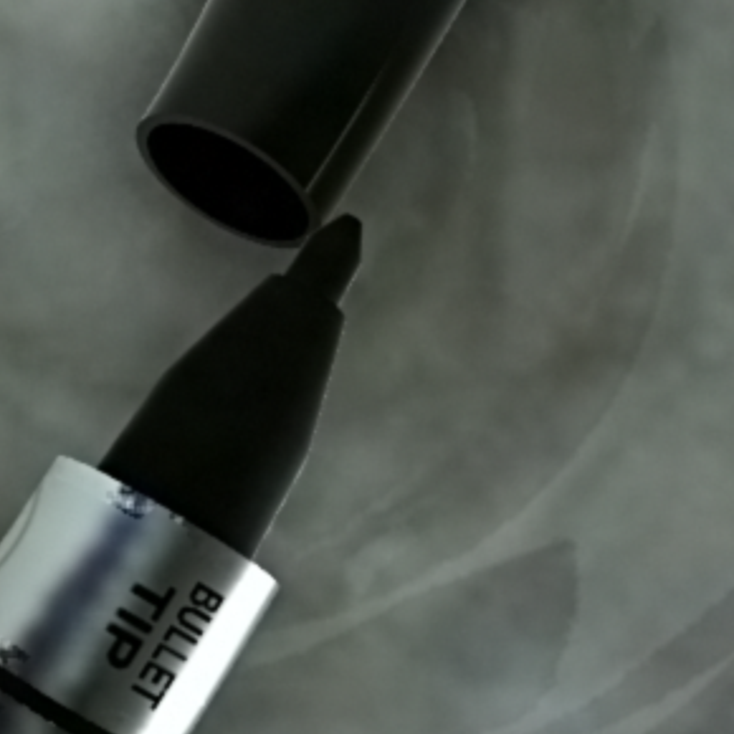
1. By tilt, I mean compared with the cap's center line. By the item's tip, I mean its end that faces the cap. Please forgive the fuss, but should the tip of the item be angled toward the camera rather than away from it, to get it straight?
No
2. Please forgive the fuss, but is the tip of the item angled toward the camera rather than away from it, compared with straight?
Yes
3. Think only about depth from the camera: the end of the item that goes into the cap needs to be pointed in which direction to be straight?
Away from the camera
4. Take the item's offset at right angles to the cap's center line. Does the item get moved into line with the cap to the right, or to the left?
left
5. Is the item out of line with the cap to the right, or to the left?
right
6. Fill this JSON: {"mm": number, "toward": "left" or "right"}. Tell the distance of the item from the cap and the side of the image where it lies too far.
{"mm": 8.8, "toward": "right"}
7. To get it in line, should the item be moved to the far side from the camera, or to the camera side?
To the far side from the camera, 7.9 mm.
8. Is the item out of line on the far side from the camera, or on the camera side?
On the camera side, 7.9 mm.
